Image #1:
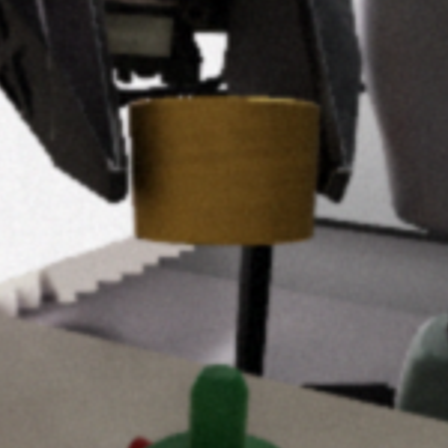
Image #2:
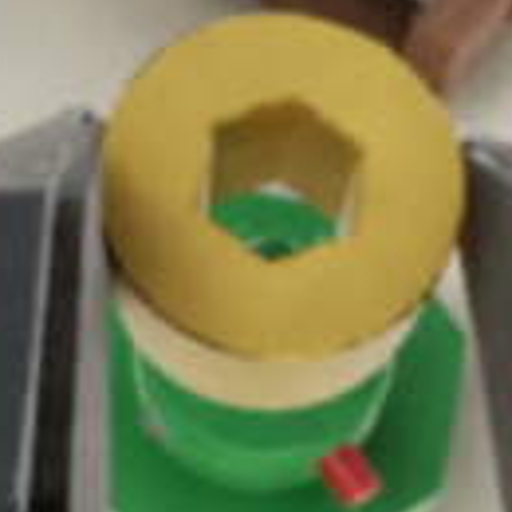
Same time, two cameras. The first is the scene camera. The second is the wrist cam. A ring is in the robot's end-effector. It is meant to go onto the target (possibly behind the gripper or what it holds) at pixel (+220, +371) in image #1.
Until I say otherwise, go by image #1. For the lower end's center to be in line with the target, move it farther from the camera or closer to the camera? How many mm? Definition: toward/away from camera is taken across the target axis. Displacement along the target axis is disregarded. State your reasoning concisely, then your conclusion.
Image #1: lower end at [223, 235], target at [220, 371]
Image #2: lower end at [267, 252], target at [273, 267]
Let g be the gap along the axis, d the offset away from image #1's camera, and s the offset to the right in image #1
s ≈ -0.5 mm
In image #1 it looks 19.6 mm out along the axis: 0.91 g + 0.41 d = 19.6
In image #2 it looks 1.1 mm out along the axis: 0.42 g - 0.9 d + 0.13 s = 1.1
Solving: g = 18.3 mm, d = 7.2 mm
Answer: closer, 7.2 mm
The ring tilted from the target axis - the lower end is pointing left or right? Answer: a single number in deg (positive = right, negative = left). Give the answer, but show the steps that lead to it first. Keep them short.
Lower end at [223, 235]
10 mm back along its center line: [223, 161]
If it were straight, that would be at [226, 162]
The difference has a component of 3.0 px left
At about 7.22 px/mm, that's 3.0 / 7.22 = 0.4 mm
Its tail end leans asin(0.4 / 10) = 2° that way, so its lower end points right
Answer: 2
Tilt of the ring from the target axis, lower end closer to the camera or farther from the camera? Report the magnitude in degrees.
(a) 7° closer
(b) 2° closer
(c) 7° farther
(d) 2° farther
a
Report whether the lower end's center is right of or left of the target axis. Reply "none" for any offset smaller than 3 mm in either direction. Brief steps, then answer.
Lower end at [223, 235], target at [220, 371]
Gap along the axis ≈ 18.2 mm
Pushed straight on, it lands at [218, 352]
Its miss has a component of 3.1 px left
Scale that way ≈ 6.53 px/mm
Offset = 3.1 / 6.53 = 0.5 mm
Answer: none
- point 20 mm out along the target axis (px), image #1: [226, 234]
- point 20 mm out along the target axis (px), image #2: [285, 165]
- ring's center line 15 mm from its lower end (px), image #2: [279, 187]
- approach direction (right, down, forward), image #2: [0.04, 0.48, 0.88]
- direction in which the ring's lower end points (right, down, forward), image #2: [0.03, 0.36, 0.93]
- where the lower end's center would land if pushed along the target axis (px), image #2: [258, 337]
